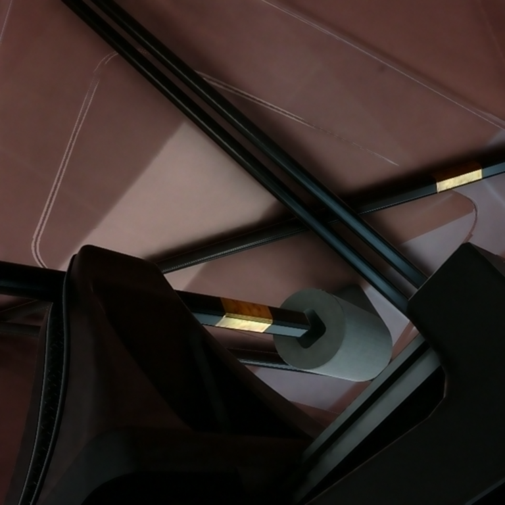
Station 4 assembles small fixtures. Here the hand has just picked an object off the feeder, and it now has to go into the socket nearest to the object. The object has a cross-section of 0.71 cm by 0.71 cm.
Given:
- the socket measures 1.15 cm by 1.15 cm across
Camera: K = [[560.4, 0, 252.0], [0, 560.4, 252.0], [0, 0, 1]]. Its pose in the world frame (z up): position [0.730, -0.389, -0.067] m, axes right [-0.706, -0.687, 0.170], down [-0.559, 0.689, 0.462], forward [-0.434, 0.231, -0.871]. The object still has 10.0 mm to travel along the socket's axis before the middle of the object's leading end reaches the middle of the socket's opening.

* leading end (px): (301, 325)
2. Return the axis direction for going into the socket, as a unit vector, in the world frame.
[-0.88, 0.00, -0.48]
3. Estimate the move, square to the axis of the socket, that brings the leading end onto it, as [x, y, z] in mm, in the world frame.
[1.2, 1.9, -2.1]
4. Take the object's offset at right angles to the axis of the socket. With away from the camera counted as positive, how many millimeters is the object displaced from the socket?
-3.1 mm
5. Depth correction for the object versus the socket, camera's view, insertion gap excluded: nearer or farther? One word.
farther
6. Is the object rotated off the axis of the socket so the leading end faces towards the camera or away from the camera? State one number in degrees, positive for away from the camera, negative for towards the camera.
-12
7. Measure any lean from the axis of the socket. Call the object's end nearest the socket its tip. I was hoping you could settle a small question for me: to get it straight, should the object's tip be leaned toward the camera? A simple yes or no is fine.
No
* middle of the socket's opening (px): (307, 328)
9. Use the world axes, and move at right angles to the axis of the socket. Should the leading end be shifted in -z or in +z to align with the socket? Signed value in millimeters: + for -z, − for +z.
2.1
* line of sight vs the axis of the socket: 29°
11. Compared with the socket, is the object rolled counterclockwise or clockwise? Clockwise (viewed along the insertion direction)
clockwise
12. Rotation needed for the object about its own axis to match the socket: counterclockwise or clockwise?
counterclockwise
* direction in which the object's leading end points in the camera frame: [0.72, 0.19, 0.67]
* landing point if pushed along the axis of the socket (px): (315, 329)
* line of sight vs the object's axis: 42°
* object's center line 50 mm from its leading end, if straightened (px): (211, 293)
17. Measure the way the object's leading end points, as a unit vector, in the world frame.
[-0.90, -0.21, -0.37]
